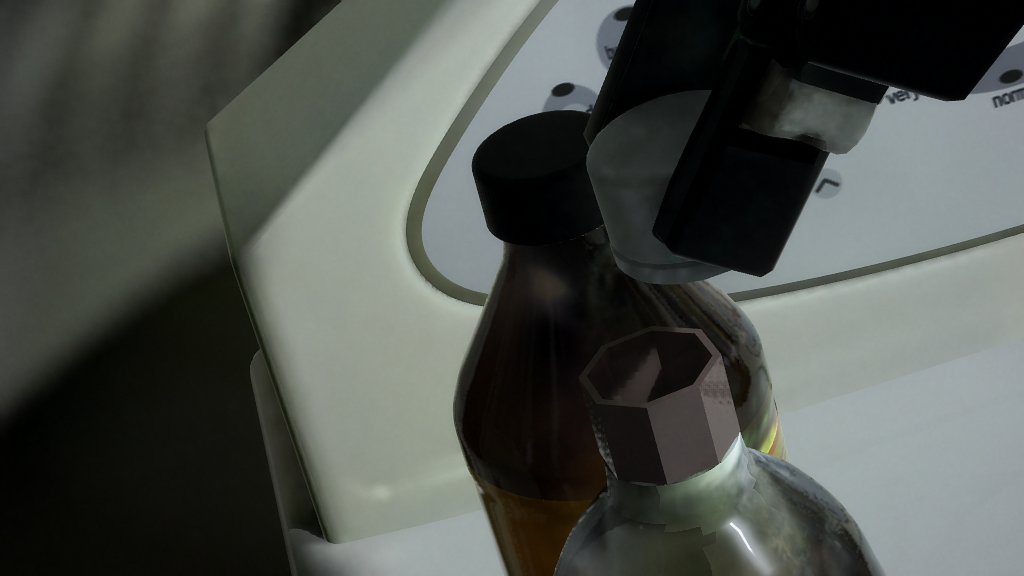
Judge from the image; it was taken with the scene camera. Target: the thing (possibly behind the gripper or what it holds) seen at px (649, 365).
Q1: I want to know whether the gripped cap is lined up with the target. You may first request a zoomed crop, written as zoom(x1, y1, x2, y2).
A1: zoom(484, 36, 1024, 576)
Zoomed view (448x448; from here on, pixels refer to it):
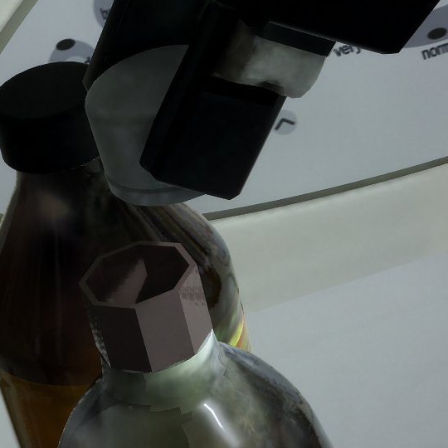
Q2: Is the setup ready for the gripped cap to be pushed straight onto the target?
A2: No. Swing the gripped cap's back end 4 degrees right, pivoting on its leading end. Move the gripped cap 14.5 mm left and 1.3 mm away from the camera. Then push it straight on.
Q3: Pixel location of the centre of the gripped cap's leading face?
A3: (180, 163)
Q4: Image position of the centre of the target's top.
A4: (137, 273)
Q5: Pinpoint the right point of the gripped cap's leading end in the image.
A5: (251, 140)
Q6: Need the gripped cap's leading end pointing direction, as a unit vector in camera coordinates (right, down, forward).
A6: [0.30, 0.81, 0.51]
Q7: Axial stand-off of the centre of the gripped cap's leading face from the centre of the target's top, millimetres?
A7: 24.6 mm
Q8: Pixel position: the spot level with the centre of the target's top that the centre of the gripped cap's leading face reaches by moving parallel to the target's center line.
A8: (204, 259)
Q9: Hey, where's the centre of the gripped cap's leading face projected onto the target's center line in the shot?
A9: (111, 177)
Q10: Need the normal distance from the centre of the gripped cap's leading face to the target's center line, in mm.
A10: 14.5 mm
